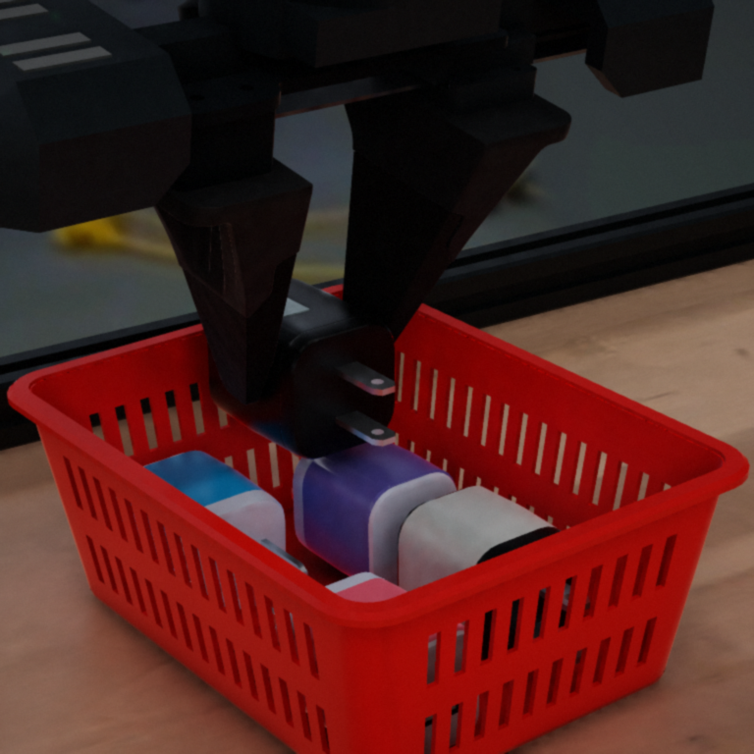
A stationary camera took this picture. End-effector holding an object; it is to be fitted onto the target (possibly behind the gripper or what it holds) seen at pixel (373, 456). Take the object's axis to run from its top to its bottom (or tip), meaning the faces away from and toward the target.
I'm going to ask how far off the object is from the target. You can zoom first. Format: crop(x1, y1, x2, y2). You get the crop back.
crop(110, 170, 510, 570)
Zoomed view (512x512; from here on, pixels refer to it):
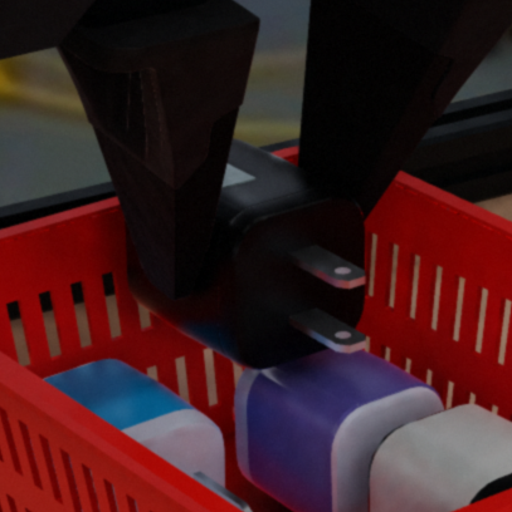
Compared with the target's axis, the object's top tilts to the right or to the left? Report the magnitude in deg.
1 degree right
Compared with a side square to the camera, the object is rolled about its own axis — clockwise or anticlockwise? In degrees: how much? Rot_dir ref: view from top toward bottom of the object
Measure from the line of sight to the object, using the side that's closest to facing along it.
35 degrees anticlockwise
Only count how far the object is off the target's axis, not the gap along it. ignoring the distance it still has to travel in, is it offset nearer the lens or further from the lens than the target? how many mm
further from the lens, 11.1 mm
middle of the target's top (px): (337, 366)
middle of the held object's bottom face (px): (245, 329)
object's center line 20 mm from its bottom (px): (243, 233)
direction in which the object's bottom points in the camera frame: [0.00, 0.91, 0.41]
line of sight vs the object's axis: 65 degrees
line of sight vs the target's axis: 64 degrees
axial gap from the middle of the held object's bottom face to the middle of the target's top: 3.1 mm
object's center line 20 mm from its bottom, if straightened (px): (241, 232)
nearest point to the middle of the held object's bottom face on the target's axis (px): (337, 351)
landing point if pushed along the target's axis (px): (245, 343)
